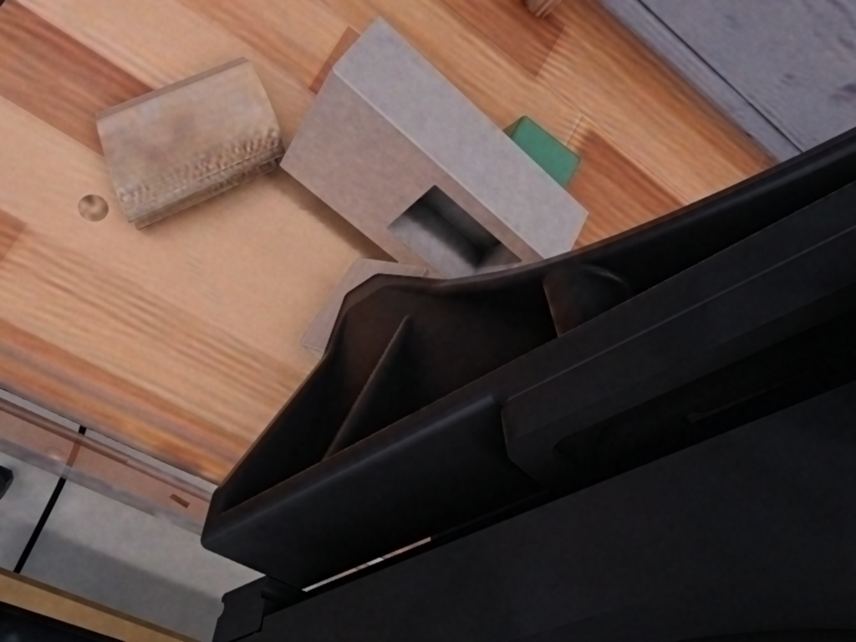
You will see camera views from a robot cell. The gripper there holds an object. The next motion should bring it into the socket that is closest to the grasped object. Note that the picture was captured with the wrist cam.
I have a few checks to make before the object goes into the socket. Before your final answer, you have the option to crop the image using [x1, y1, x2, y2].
[290, 110, 550, 370]
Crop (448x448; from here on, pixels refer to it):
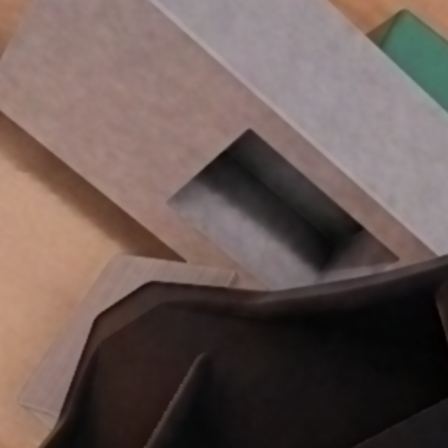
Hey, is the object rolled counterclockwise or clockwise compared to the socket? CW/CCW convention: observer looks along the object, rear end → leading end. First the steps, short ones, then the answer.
Across its leading end, its midline runs from x=171, y=259 to x=272, y=367
Matched to the socket, that would run from x=151, y=261 to x=295, y=369
So it's rolled about 25° clockwise
=> clockwise
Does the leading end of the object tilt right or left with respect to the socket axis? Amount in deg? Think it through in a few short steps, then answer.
Leading end at x=225, y=316
10 mm back along its center line: x=193, y=367
If it were straight, that would be at x=195, y=364
The difference has a component of 0.5 px left
At about 6.36 px/mm, that's 0.5 / 6.36 = 0.1 mm
Its rear end leans asin(0.1 / 10) = 1° that way, so its leading end points right
=> right, 1°
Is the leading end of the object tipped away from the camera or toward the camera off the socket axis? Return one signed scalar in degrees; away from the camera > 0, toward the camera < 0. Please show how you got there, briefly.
Leading end at x=225, y=316
10 mm back along its center line: x=193, y=367
If it were straight, that would be at x=195, y=364
The difference has a component of 4.3 px away from the camera
At about 2.66 px/mm, that's 4.3 / 2.66 = 1.6 mm
Its rear end leans asin(1.6 / 10) = 9° that way, so its leading end points toward the camera
=> -9
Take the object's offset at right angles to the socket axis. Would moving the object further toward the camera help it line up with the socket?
No
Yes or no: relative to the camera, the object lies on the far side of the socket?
No
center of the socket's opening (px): x=276, y=229
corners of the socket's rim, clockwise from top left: x=164, y=202, x=249, y=127, x=401, y=259, x=297, y=311
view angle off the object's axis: 71°
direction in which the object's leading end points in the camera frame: [0.50, -0.82, 0.29]
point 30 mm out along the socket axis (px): x=193, y=364
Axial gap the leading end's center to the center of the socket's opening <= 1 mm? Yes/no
no
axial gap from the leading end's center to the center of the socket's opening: 20.8 mm
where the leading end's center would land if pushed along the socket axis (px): x=281, y=225
